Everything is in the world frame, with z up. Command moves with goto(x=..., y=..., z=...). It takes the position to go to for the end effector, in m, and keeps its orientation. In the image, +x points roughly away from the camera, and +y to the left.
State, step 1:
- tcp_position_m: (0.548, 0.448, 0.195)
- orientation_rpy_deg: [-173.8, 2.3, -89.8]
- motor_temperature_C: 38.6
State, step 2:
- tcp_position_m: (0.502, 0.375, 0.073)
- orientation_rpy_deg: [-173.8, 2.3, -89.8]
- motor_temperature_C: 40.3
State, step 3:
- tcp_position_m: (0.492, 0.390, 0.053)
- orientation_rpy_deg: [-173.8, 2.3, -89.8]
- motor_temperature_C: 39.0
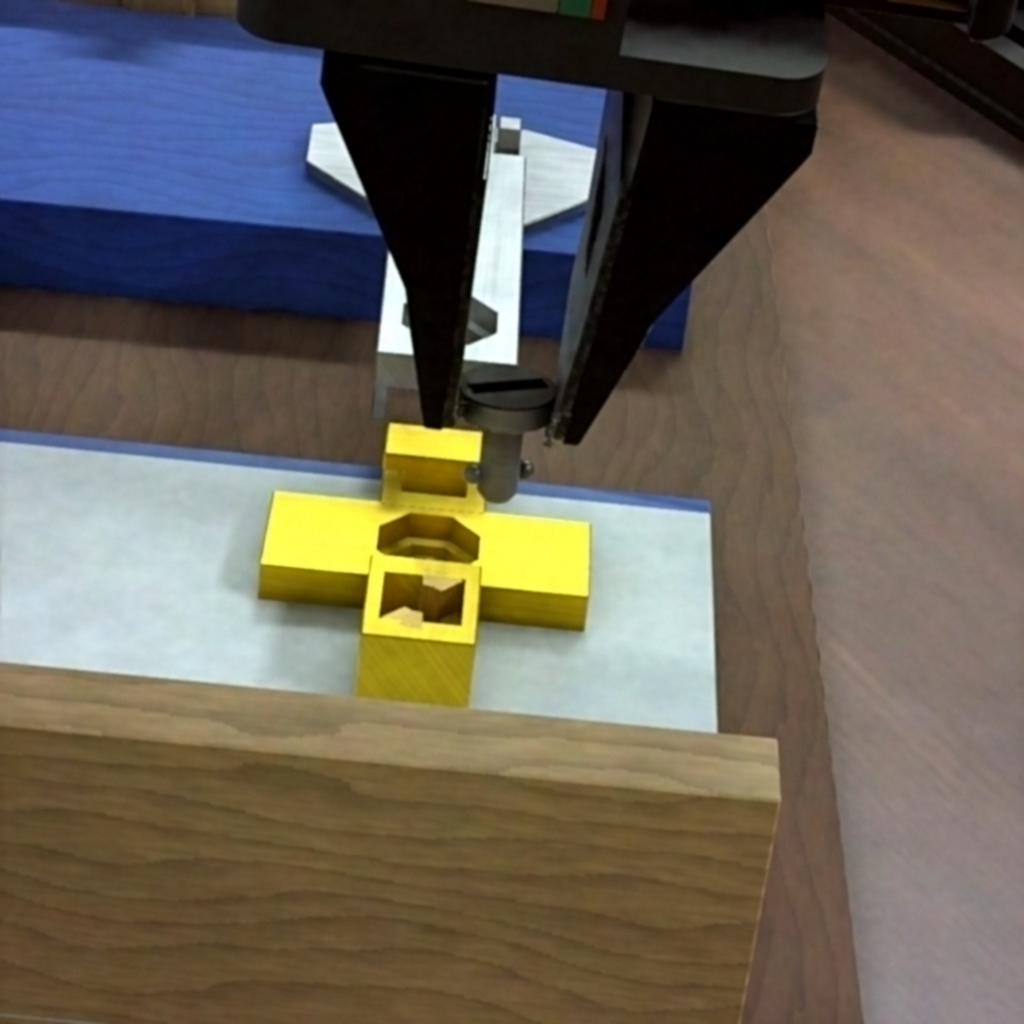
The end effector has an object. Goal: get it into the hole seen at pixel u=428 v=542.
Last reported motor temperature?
39.0 C

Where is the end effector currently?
(0.492, 0.390, 0.053)
